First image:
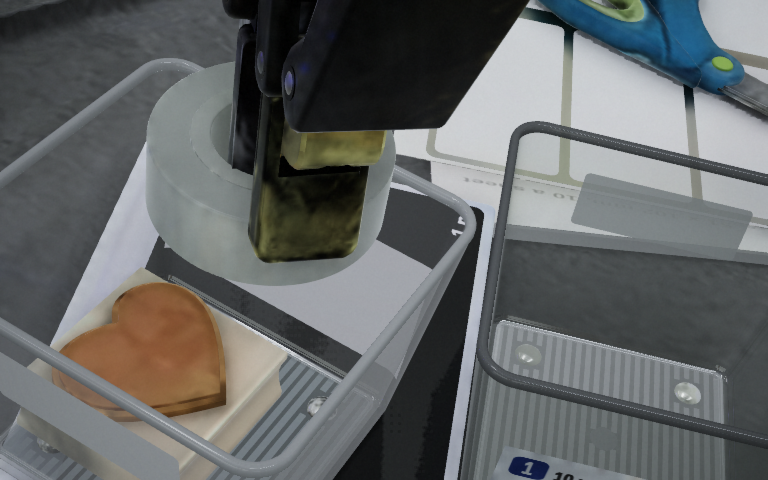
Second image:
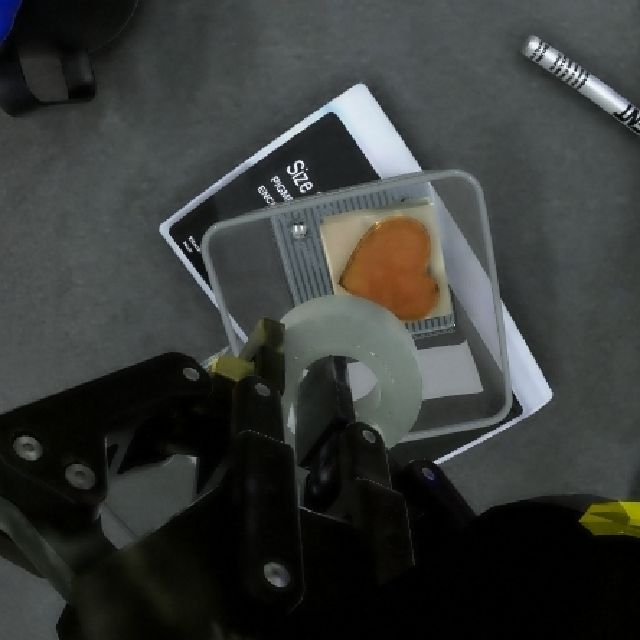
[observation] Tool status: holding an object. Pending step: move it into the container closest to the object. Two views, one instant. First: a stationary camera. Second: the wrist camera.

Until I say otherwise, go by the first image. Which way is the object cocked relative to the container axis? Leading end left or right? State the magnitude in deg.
0°
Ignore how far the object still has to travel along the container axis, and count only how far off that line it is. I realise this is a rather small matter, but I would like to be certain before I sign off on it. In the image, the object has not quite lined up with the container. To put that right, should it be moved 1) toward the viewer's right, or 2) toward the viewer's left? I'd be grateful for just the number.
2
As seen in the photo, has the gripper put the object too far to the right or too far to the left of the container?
It has put it too far to the right.
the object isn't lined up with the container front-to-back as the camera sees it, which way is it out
back, away from the camera
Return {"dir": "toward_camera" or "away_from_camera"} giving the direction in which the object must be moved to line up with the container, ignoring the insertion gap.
{"dir": "toward_camera"}
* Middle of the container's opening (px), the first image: (208, 232)
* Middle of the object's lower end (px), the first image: (266, 198)
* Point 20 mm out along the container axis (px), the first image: (213, 169)
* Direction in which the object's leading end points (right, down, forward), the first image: [-0.15, 0.70, 0.70]
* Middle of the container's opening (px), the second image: (364, 330)
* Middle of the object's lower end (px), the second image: (340, 368)
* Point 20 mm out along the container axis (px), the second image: (364, 354)
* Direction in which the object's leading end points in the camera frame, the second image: [0.10, -0.37, 0.92]
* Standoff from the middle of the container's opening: 11.6 mm
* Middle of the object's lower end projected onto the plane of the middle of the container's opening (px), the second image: (342, 354)
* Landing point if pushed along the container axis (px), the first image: (261, 234)
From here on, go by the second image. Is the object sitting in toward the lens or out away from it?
out
